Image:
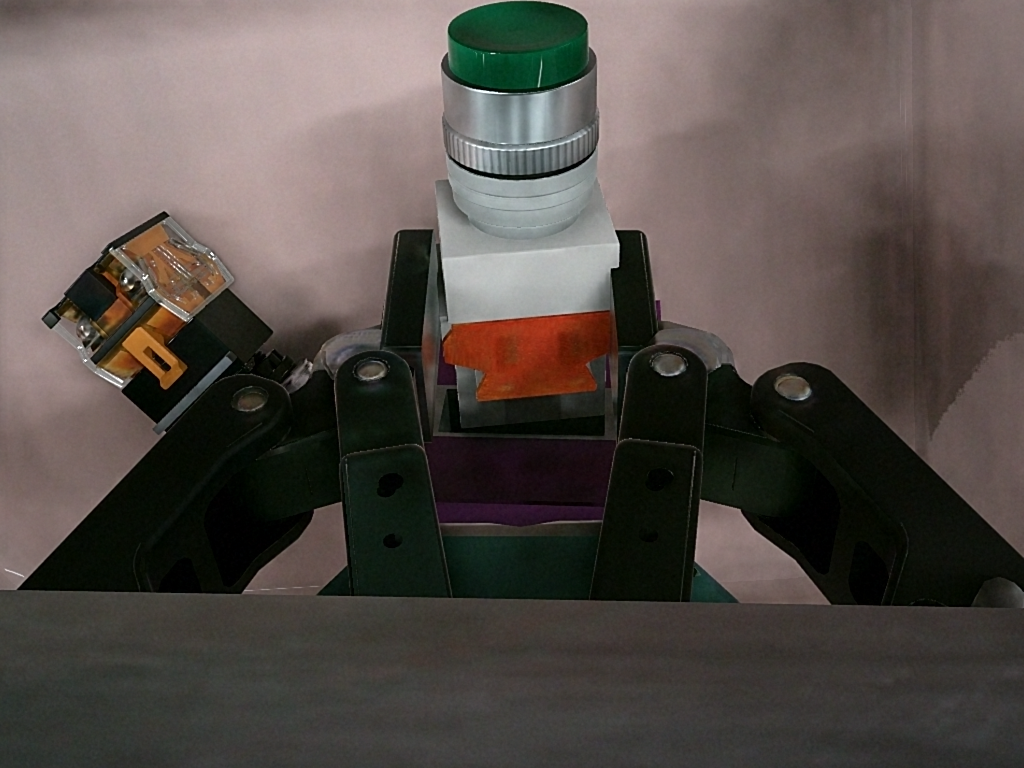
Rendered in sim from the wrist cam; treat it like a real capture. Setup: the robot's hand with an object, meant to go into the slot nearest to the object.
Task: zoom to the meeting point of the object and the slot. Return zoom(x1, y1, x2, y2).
zoom(280, 10, 870, 600)
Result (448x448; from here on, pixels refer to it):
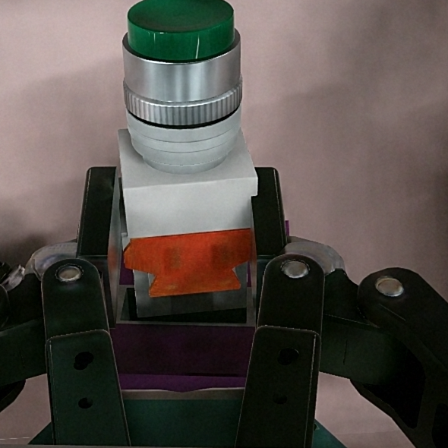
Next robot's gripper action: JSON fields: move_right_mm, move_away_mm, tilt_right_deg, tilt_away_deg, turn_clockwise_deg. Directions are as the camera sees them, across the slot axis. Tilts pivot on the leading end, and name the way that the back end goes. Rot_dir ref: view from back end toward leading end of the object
{"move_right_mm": -1.6, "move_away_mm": -0.2, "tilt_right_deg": 0, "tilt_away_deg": 1, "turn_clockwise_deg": 10}
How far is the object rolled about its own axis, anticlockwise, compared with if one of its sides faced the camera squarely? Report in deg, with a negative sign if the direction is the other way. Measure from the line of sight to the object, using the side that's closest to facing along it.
5.2
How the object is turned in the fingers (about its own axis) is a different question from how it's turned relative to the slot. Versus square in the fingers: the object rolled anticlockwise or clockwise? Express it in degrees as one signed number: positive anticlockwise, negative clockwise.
6.2
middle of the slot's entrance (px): (184, 304)
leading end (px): (190, 301)
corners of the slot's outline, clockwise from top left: (126, 287), (247, 289), (246, 323), (119, 320)
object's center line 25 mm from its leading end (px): (187, 227)
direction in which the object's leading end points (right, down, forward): [0.04, 0.77, 0.63]
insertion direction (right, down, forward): [0.04, 0.79, 0.62]
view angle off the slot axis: 50.5 degrees
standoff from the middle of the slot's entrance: 1.1 mm
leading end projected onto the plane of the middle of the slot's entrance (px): (190, 304)
